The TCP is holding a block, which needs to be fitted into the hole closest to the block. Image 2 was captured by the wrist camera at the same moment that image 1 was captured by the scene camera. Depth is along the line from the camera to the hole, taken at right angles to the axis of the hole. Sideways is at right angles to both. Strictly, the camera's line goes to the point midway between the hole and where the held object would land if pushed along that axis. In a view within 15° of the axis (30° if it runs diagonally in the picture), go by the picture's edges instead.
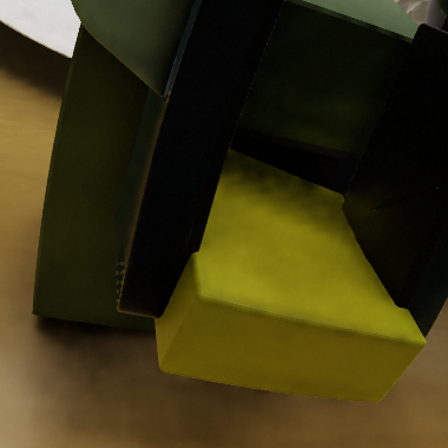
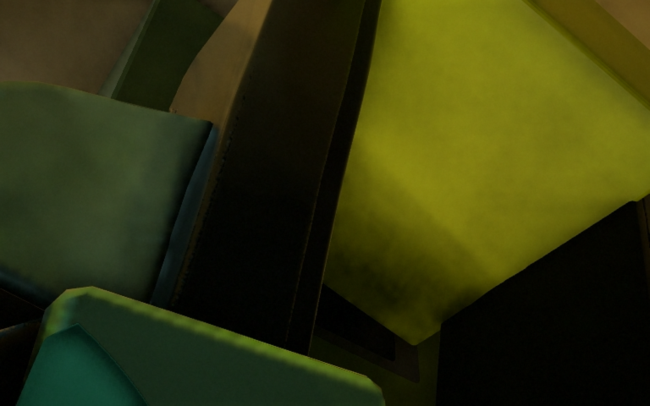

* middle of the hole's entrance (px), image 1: (243, 173)
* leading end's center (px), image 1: (248, 192)
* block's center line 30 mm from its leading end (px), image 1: (298, 343)
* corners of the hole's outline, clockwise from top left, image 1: (163, 118), (342, 158), (313, 218), (142, 188)
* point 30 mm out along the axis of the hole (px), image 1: (285, 321)
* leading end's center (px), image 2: (314, 234)
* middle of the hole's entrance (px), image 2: (283, 260)
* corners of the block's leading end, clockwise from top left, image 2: (220, 120), (425, 275), (412, 351), (179, 184)
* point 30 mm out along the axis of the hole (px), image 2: (483, 55)
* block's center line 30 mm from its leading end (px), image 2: (542, 27)
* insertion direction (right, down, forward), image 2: [-0.58, 0.60, 0.55]
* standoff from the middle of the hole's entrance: 5 mm
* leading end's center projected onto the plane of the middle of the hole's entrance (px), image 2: (284, 264)
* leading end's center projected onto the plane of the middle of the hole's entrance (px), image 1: (243, 171)

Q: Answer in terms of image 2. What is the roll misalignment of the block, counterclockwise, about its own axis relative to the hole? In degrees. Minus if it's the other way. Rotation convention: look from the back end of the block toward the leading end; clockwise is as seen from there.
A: -10

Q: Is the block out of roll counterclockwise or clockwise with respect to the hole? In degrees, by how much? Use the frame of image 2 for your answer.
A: clockwise, 10°

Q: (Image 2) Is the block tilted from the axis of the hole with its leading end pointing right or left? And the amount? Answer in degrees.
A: left, 3°

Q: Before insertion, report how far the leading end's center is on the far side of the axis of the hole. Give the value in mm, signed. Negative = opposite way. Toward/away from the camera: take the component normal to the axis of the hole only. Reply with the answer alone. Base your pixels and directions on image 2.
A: 0

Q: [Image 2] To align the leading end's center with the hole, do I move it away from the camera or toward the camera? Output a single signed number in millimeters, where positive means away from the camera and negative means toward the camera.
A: 0

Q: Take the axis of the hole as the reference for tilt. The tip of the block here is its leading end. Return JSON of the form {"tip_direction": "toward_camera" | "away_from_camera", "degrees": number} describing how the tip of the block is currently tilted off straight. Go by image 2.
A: {"tip_direction": "away_from_camera", "degrees": 3}

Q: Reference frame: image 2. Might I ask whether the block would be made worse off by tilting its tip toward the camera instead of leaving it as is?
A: No

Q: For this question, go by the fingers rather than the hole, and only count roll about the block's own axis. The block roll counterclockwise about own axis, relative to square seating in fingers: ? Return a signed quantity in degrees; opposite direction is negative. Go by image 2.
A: -9
